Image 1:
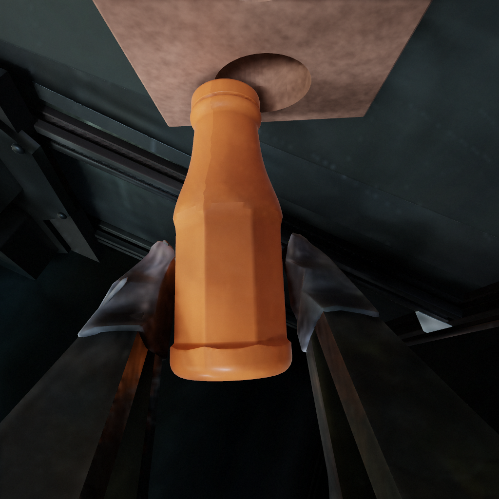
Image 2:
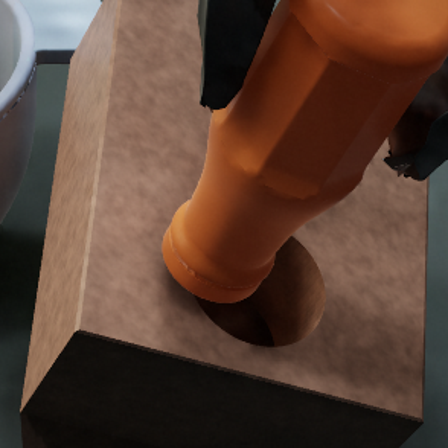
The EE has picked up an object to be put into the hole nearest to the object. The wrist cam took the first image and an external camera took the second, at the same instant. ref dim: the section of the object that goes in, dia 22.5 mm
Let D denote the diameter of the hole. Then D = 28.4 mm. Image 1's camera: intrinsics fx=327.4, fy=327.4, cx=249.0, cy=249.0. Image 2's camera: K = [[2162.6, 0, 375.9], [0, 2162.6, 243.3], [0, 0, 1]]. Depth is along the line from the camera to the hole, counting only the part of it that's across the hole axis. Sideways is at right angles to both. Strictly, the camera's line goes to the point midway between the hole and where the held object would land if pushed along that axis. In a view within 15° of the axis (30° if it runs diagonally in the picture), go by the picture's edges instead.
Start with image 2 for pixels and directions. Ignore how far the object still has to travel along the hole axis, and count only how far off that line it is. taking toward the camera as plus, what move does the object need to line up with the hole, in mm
-5.7 mm
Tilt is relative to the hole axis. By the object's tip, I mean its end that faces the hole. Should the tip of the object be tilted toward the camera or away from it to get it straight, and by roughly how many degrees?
Away from the camera, 7°
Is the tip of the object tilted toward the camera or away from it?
toward
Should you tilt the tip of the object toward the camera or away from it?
away
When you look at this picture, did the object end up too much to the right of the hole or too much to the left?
left
